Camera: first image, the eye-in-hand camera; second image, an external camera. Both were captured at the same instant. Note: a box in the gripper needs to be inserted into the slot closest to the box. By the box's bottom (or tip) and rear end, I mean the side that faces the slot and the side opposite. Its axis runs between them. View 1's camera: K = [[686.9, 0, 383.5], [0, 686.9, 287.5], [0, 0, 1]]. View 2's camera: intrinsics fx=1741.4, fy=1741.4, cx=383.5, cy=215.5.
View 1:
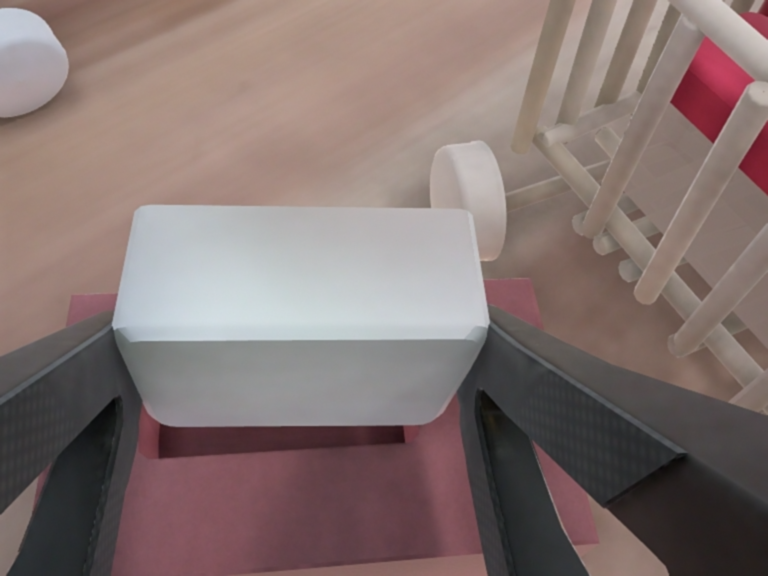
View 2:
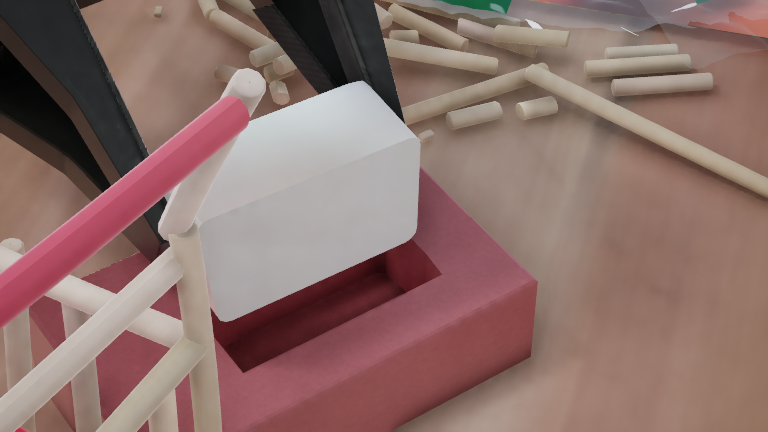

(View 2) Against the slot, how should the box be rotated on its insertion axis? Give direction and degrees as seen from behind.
Anticlockwise 3°
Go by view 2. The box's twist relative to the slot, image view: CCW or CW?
CW
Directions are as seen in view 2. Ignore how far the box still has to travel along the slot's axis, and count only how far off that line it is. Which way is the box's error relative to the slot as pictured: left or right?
Left
